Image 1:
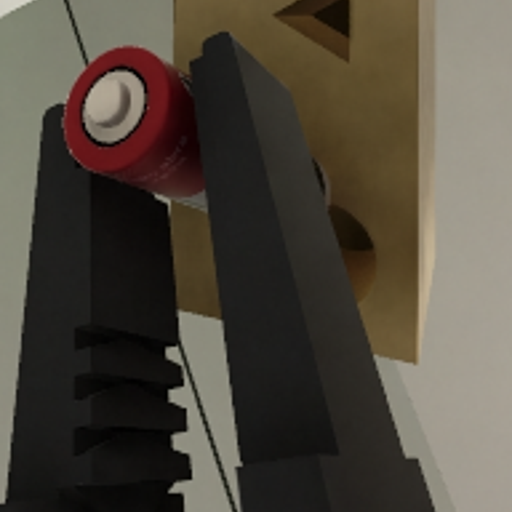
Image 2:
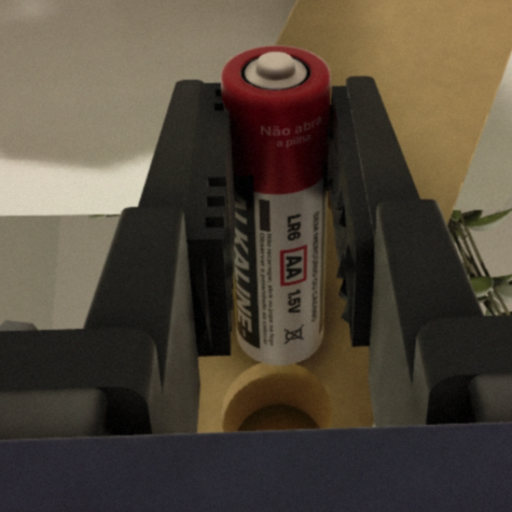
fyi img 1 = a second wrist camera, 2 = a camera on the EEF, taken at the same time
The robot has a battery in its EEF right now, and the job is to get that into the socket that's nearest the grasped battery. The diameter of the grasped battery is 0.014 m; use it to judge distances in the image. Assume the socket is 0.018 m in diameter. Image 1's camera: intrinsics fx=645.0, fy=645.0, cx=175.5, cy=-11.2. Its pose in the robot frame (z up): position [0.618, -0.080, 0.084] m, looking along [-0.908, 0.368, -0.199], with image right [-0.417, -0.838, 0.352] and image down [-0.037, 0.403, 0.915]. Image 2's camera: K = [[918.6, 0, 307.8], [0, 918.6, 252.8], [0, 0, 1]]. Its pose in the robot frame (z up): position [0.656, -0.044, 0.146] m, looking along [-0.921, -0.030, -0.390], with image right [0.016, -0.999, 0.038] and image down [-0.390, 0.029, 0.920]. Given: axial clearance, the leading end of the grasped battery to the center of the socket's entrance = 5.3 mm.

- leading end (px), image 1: (290, 194)
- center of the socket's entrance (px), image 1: (320, 255)
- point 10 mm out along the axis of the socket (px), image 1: (306, 278)
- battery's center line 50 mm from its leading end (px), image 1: (106, 102)
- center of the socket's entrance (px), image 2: (276, 414)
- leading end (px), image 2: (280, 335)
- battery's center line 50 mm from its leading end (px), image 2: (275, 63)
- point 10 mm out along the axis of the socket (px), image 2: (275, 399)
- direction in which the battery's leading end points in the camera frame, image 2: [-0.01, 0.75, 0.67]
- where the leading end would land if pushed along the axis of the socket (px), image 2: (280, 345)
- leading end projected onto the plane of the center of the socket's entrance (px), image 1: (298, 186)
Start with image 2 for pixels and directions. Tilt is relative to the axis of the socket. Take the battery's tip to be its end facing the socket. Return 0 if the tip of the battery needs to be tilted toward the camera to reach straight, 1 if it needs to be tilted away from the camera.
1
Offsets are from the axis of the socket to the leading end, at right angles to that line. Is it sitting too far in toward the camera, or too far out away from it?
Too far out away from it
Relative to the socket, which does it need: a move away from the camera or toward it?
toward
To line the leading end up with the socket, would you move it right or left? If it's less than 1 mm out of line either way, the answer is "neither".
left
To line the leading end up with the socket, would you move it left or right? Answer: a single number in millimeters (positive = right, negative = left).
-1.2
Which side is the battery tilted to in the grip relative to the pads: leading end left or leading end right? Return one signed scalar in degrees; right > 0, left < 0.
0
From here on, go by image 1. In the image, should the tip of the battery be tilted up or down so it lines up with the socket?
up
